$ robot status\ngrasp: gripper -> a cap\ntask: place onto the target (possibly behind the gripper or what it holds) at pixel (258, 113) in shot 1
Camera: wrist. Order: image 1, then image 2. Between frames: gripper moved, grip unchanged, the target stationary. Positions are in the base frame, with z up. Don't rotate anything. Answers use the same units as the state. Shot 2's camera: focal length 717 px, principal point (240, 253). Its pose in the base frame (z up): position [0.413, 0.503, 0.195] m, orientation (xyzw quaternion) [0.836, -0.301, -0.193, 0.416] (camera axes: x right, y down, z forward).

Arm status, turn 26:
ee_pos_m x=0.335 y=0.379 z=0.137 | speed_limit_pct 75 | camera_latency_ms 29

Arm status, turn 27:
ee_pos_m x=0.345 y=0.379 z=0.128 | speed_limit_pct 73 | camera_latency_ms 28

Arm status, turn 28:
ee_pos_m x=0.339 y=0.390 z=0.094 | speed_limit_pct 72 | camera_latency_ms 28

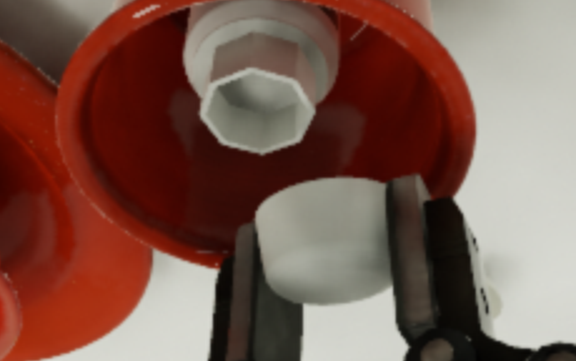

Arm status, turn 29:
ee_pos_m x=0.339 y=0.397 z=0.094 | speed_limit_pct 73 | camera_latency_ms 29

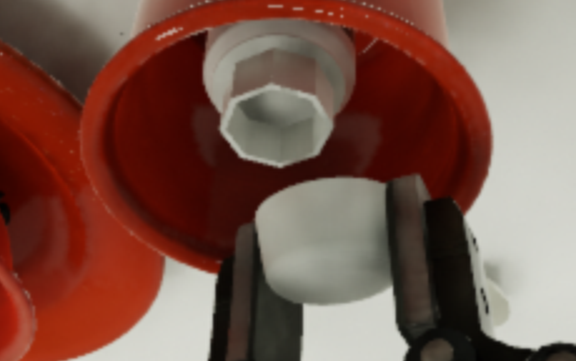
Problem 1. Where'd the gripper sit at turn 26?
x=0.335 y=0.379 z=0.137

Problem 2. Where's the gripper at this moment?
x=0.339 y=0.397 z=0.094
